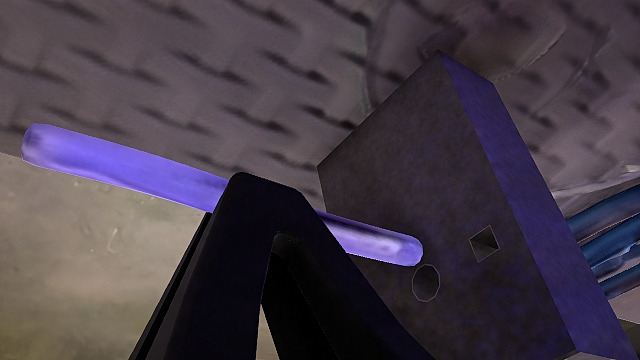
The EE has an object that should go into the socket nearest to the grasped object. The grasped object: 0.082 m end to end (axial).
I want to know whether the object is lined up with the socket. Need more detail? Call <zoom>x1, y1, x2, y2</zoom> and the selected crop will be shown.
<zoom>330, 170, 500, 340</zoom>
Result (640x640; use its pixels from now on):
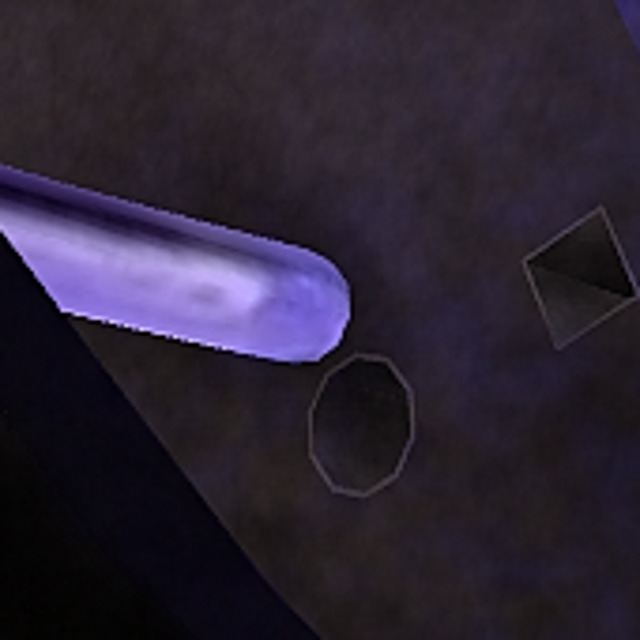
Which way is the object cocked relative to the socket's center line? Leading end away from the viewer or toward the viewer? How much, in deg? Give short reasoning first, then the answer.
If it were straight, the object would be seen about 44° from end-on
It's seen about 48° from end-on
Its tail end leans 48 - 44 = 4° away from the viewer, so its leading end points toward the viewer
Answer: toward, 4°
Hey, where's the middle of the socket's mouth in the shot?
(360, 424)
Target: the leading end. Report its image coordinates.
(323, 314)
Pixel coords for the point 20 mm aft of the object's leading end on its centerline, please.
(58, 238)
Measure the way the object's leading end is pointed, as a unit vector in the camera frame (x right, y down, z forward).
[0.81, 0.27, 0.51]
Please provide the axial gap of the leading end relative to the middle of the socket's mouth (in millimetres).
6.1 mm
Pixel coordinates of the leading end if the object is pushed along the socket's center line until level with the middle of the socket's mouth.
(391, 335)
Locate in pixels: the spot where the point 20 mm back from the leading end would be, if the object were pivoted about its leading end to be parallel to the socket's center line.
(73, 237)
